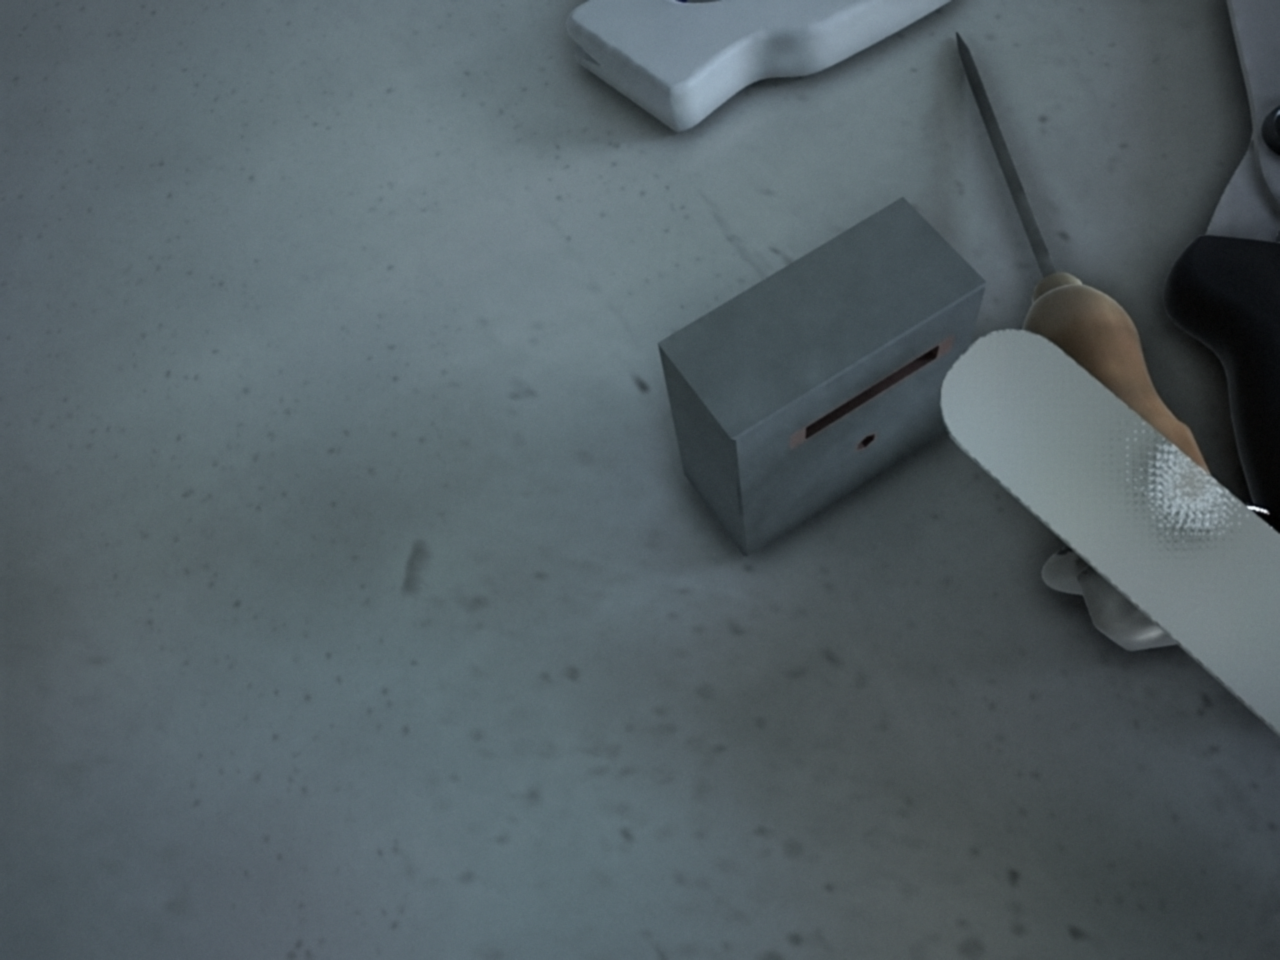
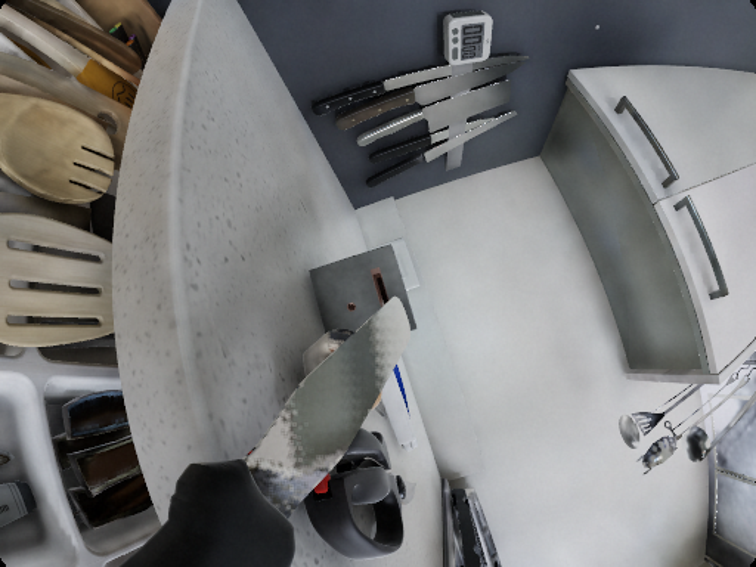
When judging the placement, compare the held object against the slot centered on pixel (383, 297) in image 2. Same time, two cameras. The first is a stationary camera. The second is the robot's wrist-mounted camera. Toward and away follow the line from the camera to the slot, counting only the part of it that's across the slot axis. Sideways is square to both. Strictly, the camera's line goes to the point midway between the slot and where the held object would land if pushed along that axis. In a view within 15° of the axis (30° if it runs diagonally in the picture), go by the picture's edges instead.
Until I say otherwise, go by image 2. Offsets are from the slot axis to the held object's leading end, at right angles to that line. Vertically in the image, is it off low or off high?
Low
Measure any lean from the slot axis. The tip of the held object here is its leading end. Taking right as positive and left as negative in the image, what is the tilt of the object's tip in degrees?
10°
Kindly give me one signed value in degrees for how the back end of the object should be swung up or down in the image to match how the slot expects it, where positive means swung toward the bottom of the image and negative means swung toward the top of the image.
-18°
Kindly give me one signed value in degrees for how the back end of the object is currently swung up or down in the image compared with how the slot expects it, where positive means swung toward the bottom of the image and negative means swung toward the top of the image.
+18°
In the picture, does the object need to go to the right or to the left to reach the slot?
It needs to go to the left.
